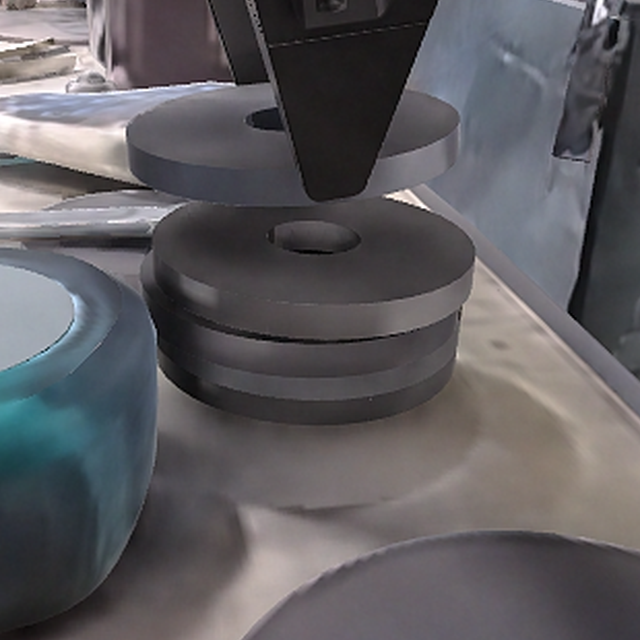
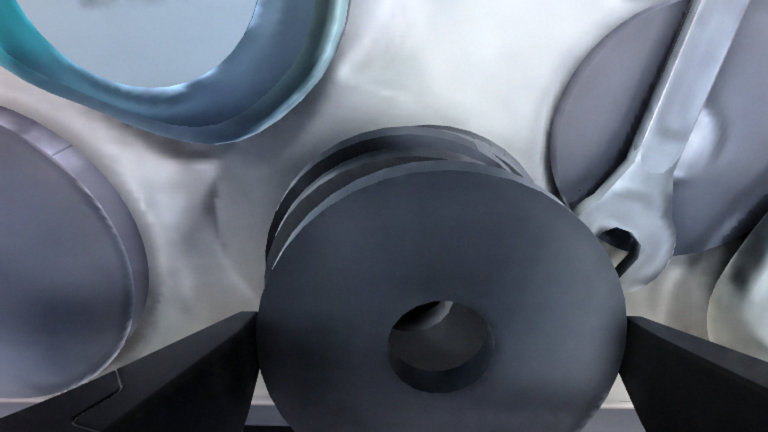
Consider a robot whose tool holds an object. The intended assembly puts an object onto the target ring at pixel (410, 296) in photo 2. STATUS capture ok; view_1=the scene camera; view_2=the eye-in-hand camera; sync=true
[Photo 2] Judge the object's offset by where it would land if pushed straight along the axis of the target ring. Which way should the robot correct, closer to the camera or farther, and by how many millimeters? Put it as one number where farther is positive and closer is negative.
+4.0 mm

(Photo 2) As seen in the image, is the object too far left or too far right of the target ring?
Too far right

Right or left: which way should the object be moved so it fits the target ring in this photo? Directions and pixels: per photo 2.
left

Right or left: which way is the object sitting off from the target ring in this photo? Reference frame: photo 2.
right

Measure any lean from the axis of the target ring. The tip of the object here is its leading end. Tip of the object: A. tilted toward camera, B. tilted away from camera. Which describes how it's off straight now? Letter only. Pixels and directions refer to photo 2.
B

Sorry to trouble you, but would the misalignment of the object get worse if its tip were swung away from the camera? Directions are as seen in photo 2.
Yes
